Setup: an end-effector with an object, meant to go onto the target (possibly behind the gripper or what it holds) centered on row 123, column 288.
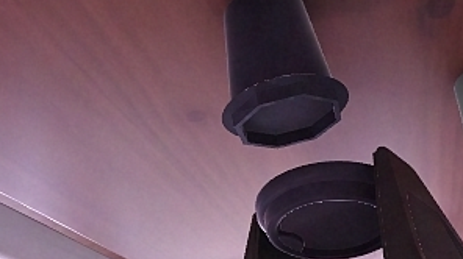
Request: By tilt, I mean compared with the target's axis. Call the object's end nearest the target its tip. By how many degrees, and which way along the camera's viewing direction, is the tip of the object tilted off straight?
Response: 11.9° away from the camera

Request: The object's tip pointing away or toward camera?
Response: away

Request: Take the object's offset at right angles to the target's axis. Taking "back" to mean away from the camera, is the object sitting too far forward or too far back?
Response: too far forward

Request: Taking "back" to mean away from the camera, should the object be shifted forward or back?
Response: back

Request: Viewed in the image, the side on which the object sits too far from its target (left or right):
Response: Right

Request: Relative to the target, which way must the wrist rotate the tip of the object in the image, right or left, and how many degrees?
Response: Left, 8.8 degrees
